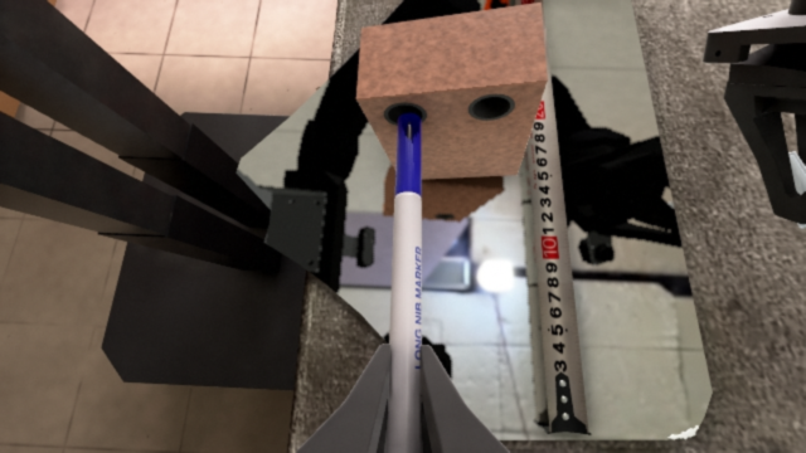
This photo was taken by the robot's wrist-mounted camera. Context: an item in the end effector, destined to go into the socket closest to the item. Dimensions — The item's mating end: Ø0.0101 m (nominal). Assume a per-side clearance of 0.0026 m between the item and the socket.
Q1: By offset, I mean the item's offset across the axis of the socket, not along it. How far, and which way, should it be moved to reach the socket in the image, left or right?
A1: 2 mm left
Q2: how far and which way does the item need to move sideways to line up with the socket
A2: 2 mm left
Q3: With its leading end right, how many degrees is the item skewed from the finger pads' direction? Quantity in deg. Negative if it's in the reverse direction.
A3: 0
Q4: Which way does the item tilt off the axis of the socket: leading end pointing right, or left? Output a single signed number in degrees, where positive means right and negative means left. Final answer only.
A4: -1
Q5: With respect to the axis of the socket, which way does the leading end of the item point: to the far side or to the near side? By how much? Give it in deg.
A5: 11° to the far side
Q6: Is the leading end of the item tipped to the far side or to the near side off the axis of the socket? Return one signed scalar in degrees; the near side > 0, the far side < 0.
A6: -11
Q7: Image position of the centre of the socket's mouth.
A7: [405, 115]
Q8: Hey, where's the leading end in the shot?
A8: [409, 120]
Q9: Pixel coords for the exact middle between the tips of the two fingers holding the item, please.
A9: [405, 359]
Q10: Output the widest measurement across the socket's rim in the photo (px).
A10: 35
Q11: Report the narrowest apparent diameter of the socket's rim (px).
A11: 20
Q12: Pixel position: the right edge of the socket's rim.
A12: [422, 116]
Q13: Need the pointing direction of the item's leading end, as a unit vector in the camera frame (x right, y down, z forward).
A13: [0.02, -0.91, 0.42]
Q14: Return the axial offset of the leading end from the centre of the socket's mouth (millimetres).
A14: 4
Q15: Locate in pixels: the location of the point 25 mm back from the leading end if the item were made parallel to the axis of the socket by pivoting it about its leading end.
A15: [407, 174]
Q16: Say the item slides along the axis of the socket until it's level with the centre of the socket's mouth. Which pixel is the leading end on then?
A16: [409, 112]
